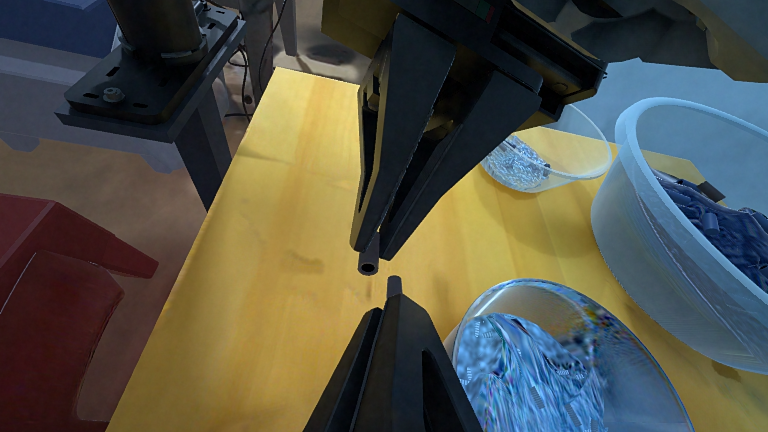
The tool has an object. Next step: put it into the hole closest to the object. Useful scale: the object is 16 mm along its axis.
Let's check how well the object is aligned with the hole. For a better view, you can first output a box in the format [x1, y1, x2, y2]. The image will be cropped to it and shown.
[290, 170, 430, 310]
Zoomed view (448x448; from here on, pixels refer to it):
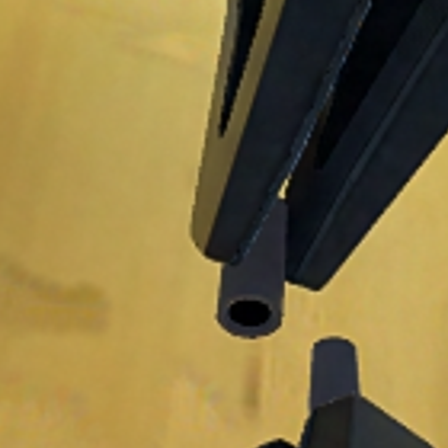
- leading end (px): (334, 349)
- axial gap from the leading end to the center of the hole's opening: 16 mm
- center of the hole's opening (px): (249, 316)
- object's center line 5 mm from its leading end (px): (334, 392)
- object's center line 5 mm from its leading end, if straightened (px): (333, 390)

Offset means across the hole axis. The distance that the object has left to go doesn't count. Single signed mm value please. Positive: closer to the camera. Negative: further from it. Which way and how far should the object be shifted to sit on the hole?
-15

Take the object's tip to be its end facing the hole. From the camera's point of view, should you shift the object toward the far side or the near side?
The far side

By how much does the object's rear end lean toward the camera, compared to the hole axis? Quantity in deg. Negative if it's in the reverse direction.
-4.8
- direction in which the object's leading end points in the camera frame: [0.01, -0.70, 0.72]
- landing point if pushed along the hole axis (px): (335, 235)
